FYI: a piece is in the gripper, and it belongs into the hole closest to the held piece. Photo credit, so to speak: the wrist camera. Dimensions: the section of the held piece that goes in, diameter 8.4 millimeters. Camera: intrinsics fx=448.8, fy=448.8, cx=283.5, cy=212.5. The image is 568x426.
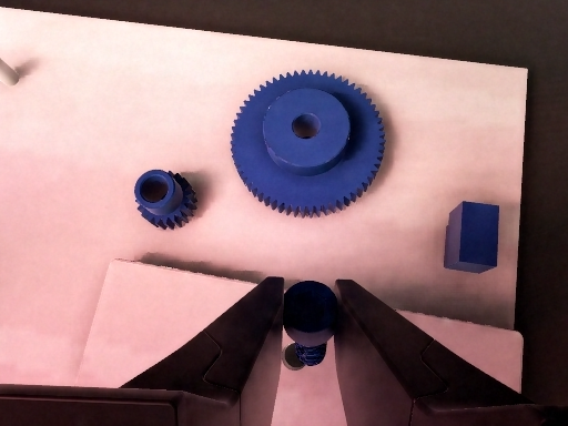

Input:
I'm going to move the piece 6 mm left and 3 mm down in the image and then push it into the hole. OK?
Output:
Not yet. Tilt the piece's back end 22 deg down in the image, pivoting on its leading end. Then make that move, and guide it straight in.

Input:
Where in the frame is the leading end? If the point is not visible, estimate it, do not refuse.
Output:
[310, 351]

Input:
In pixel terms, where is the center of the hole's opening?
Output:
[294, 356]

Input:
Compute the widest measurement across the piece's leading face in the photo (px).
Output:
31 px

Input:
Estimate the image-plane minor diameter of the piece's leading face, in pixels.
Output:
29 px

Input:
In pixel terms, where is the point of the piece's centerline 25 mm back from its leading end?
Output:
[310, 310]

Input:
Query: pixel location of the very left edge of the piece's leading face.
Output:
[295, 351]

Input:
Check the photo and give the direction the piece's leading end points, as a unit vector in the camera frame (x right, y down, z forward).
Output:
[0.05, 0.61, 0.79]

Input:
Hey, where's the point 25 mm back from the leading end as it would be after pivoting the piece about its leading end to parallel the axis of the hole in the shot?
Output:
[309, 354]

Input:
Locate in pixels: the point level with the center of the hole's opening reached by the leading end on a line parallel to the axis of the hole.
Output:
[311, 348]

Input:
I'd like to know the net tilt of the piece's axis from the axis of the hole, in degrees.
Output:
22 deg
